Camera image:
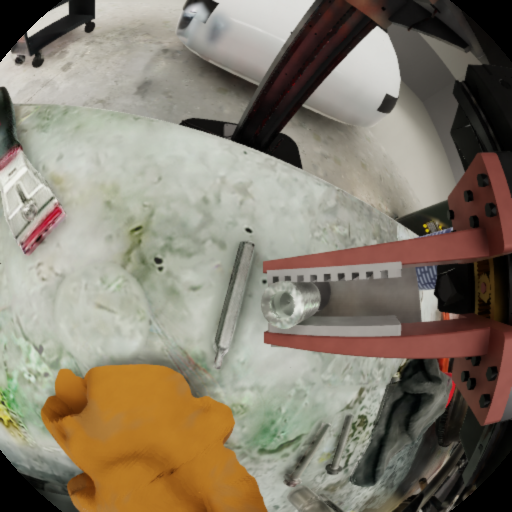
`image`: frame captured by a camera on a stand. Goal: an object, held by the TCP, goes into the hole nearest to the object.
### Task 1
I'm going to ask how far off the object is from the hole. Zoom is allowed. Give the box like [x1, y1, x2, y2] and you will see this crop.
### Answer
[270, 230, 390, 350]
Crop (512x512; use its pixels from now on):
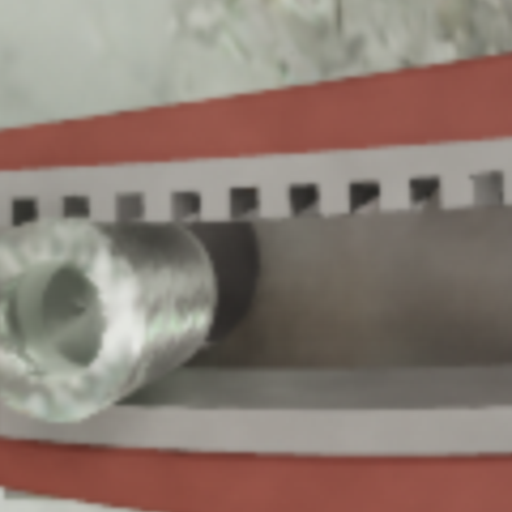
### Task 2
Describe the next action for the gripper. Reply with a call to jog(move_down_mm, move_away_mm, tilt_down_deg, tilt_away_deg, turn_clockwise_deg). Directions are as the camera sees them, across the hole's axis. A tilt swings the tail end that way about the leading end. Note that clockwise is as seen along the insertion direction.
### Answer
jog(-3.3, 3.0, -5, 8, 0)
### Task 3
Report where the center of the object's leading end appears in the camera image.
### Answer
[150, 293]
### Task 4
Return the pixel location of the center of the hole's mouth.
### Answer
[186, 263]
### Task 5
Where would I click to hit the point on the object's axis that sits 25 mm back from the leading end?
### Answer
[52, 321]
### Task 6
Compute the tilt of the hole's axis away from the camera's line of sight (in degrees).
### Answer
20°
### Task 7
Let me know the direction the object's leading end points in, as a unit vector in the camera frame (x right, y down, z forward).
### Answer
[0.46, 0.11, 0.88]
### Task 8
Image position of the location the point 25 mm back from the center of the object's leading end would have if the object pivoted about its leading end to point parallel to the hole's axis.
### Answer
[9, 285]
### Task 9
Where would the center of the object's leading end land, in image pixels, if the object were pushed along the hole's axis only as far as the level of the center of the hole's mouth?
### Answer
[208, 296]
